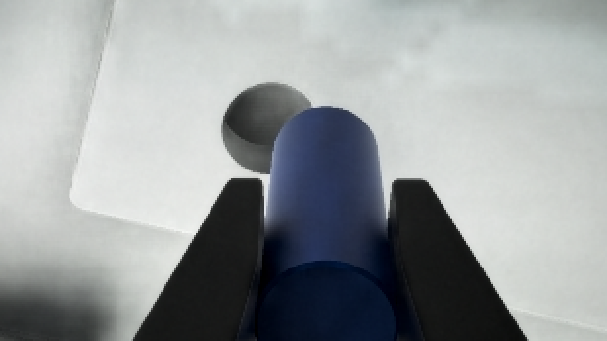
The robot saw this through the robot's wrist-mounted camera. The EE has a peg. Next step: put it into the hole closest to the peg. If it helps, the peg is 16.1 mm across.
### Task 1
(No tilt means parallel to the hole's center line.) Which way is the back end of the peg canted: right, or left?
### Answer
It's canted left.
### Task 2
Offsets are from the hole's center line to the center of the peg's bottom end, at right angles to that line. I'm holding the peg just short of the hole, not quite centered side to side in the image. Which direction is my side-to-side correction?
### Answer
Leftward.
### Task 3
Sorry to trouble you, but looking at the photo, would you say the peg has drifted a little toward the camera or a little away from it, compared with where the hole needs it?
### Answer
toward
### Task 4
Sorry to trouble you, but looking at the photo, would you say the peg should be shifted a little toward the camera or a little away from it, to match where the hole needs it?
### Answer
away
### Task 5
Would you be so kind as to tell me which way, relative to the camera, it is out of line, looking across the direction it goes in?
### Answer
Toward the camera
